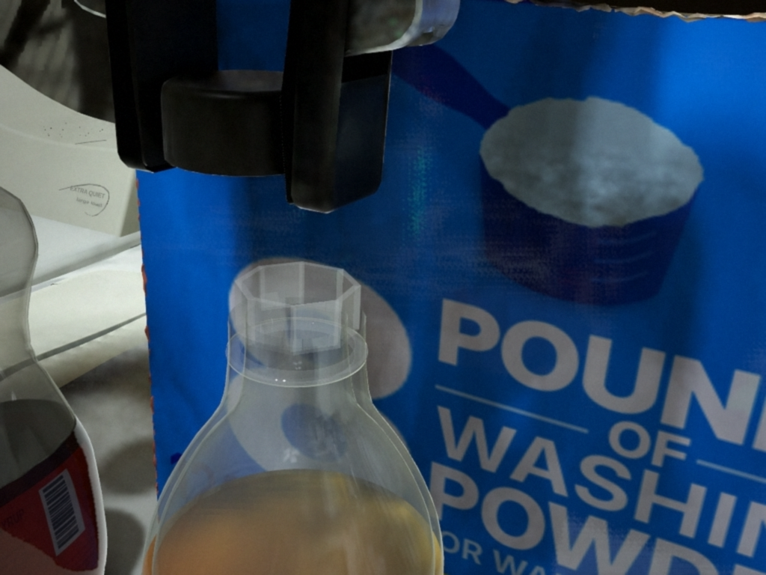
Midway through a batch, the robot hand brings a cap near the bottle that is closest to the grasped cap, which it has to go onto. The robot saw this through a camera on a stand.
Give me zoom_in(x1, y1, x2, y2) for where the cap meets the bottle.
zoom_in(0, 0, 440, 440)
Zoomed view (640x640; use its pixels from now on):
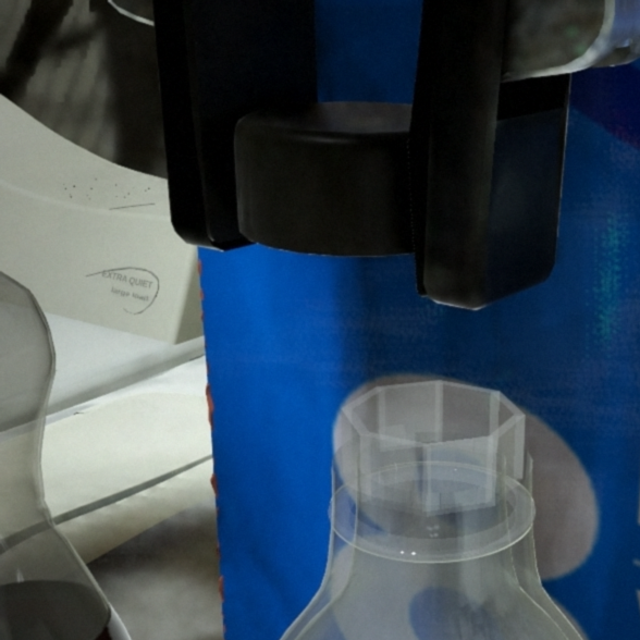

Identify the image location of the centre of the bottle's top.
(433, 410)

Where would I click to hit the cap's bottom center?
(364, 226)

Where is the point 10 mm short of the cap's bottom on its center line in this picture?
(361, 144)

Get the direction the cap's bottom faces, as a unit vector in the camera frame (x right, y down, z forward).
[-0.03, 0.92, 0.38]

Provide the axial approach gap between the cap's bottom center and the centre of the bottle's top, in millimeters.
25.6 mm

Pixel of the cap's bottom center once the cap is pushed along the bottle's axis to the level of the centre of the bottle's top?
(367, 417)

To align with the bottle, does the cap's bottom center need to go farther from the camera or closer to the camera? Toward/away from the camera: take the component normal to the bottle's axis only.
Farther

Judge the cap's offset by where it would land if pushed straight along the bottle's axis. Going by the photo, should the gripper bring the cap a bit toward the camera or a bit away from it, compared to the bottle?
A bit away from the camera, 2.4 mm.

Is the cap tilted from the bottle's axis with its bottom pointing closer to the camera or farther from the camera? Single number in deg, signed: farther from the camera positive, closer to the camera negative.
0

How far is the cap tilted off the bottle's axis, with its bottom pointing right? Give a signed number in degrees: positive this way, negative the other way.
1

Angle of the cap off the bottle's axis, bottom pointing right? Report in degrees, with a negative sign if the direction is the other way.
1

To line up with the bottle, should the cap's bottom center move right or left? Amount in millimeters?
Right, 8.8 mm

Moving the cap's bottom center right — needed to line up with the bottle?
Yes

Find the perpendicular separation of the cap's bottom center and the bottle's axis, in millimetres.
9.1 mm
